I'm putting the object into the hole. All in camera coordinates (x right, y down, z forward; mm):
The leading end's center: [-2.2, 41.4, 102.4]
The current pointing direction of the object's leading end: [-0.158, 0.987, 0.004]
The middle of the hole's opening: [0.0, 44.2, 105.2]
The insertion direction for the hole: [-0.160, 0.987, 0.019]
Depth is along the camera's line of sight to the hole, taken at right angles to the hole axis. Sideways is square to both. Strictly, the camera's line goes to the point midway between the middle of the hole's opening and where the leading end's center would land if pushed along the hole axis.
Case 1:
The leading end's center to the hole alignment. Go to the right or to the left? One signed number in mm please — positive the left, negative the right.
-2

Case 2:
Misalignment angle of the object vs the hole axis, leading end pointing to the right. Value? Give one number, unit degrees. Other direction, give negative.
0

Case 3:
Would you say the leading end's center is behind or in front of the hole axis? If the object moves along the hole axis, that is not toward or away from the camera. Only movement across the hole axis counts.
in front

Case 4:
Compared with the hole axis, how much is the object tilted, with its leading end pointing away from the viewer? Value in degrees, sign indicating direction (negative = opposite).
-1
